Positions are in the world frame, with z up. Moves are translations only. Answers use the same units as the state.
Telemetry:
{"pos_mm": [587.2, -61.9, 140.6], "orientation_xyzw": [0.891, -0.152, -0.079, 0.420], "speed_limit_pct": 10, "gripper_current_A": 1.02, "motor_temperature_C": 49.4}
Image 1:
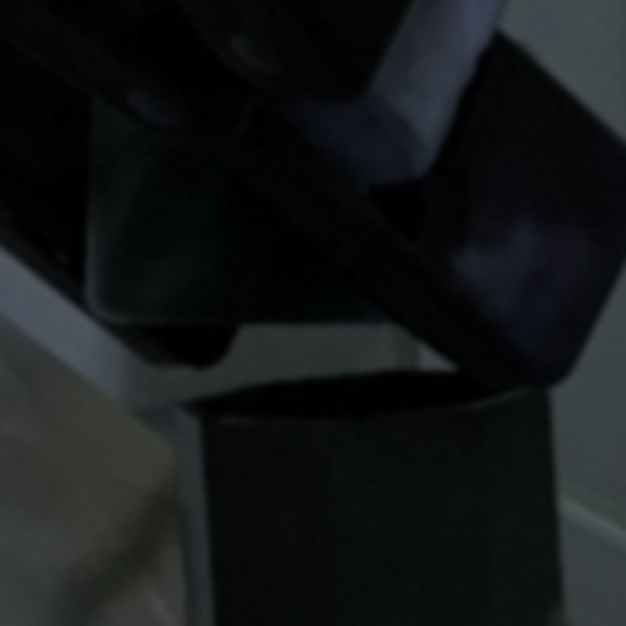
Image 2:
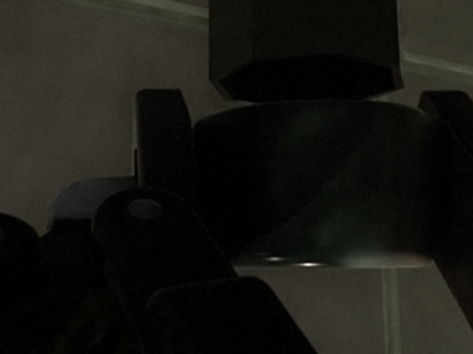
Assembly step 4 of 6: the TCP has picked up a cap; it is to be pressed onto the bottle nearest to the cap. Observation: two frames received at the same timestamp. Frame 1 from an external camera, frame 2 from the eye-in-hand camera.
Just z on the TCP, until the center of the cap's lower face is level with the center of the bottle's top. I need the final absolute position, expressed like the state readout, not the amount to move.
[587.2, -61.9, 134.1]
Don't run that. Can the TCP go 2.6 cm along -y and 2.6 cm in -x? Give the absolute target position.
[561.2, -87.9, 140.6]
